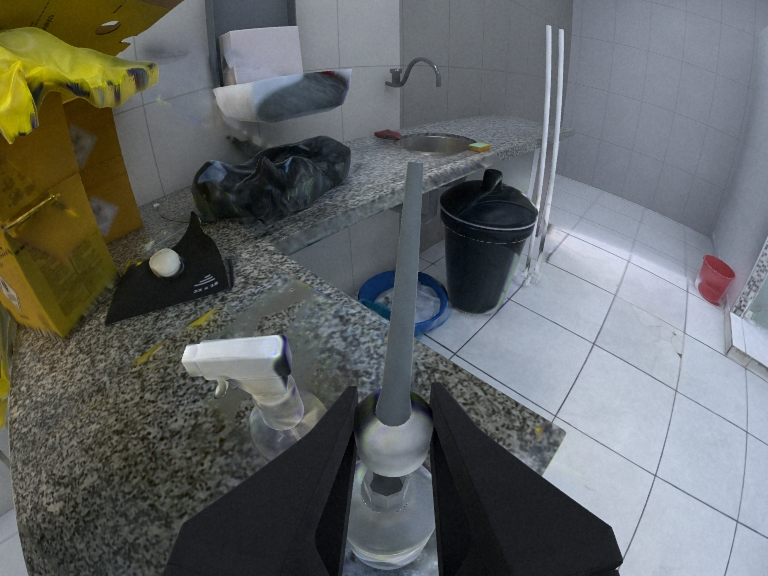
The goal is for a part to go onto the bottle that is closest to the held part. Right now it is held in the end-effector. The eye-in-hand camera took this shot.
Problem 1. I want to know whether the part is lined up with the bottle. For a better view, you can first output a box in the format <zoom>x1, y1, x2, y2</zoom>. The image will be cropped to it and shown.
<zoom>260, 250, 570, 560</zoom>
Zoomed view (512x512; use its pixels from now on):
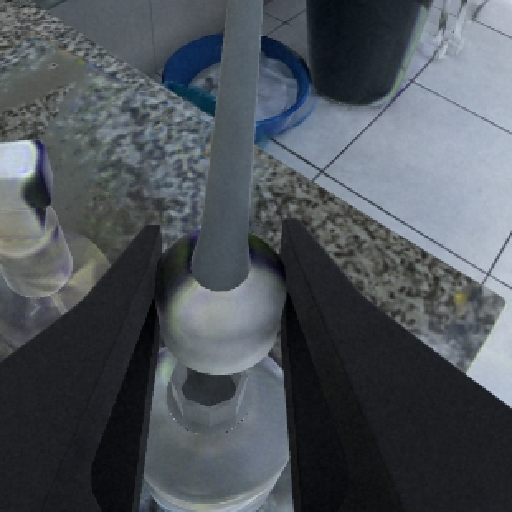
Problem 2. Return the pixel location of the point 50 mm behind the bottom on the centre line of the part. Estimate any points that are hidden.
[222, 169]
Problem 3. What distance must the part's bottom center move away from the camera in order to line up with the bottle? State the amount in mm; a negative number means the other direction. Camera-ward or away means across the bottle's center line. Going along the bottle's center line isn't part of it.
0.2
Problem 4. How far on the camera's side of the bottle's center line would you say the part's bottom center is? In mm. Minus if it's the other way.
0.2
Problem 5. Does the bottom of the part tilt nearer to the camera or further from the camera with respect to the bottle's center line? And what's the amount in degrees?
further, 1 degree
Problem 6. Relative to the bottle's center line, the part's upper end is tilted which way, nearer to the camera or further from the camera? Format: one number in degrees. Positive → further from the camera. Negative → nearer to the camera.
-1
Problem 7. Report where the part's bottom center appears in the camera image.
[219, 321]
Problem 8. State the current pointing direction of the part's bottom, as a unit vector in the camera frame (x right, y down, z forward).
[0.01, 0.78, 0.62]
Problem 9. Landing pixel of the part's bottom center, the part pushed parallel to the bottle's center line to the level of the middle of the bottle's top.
[218, 377]
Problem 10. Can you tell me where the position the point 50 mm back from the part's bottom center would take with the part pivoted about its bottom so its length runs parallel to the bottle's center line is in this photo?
[222, 165]
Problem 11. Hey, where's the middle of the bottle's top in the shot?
[208, 376]
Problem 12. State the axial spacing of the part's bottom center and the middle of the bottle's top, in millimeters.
34.7 mm
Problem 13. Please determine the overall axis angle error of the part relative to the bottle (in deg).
1 degree
